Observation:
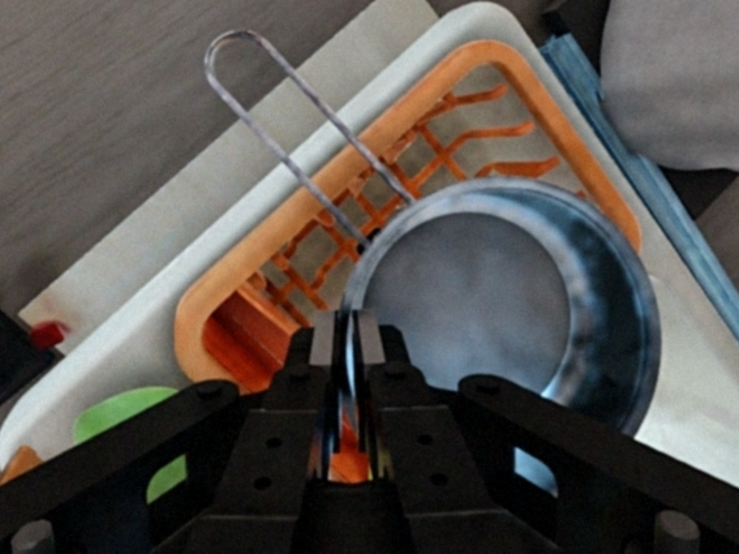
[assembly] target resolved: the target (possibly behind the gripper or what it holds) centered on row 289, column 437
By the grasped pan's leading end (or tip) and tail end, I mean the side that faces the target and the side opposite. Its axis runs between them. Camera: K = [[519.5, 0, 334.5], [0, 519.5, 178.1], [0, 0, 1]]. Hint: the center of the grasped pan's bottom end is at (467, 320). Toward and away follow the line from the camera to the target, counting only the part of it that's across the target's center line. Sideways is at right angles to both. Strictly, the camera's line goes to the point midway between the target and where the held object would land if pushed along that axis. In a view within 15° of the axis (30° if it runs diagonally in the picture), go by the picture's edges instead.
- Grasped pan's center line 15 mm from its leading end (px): (484, 332)
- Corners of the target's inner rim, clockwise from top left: (183, 337), (495, 45), (643, 251), (383, 520)
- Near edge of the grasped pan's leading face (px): (369, 247)
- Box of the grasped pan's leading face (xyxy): [344, 196, 584, 445]
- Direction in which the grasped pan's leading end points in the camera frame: [-0.11, 0.02, 0.99]
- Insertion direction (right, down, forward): [-0.24, -0.11, 0.96]
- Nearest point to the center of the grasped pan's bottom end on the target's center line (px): (449, 298)
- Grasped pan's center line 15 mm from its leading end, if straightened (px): (490, 337)
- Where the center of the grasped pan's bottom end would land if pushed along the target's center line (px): (454, 310)
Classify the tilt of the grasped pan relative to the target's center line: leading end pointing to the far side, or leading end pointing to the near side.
Far side
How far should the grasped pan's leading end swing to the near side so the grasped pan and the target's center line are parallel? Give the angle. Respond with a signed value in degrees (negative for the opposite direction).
11
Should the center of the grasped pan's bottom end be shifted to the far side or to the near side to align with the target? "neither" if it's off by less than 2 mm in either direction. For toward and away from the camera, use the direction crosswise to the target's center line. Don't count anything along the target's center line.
Near side
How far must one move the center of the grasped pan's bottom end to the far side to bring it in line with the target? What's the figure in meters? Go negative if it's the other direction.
-0.010
